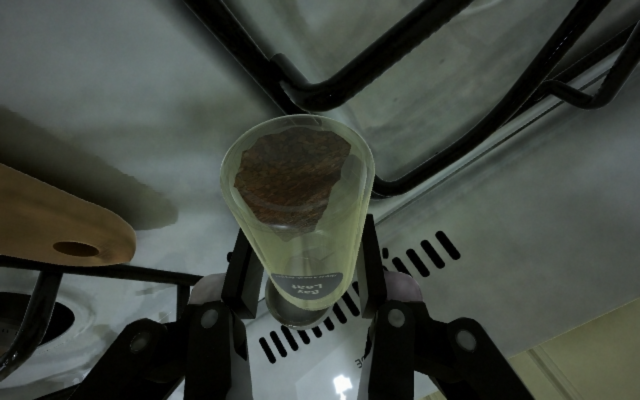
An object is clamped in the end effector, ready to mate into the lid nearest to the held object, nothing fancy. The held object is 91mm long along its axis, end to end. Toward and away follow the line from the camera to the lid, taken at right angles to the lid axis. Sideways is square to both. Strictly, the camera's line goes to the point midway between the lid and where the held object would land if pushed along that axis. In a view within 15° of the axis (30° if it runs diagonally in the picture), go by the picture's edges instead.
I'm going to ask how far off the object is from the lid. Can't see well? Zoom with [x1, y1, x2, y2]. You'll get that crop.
[230, 140, 490, 400]
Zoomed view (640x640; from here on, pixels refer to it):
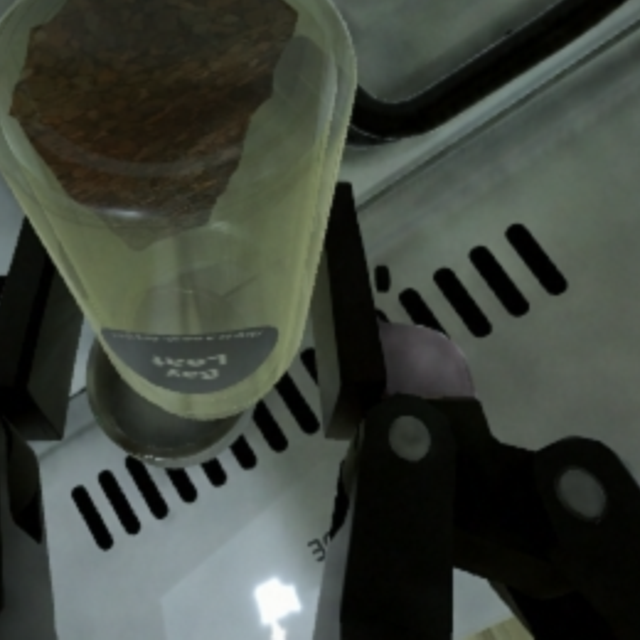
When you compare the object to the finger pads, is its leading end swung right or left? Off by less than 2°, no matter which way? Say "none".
none
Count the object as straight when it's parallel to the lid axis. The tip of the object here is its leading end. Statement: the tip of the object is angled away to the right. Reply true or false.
false
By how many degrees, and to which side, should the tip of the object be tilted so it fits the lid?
4° to the right
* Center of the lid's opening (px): [169, 363]
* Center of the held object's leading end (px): [206, 331]
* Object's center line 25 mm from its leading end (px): [200, 287]
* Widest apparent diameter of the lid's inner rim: 162 px
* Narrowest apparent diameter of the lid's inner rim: 148 px
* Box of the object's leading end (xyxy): [123, 255, 290, 419]
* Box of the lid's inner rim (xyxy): [94, 290, 246, 448]
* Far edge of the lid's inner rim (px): [138, 300]
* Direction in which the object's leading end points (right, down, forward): [0.04, 0.58, 0.81]
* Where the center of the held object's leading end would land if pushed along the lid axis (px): [216, 353]
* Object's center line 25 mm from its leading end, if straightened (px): [189, 289]
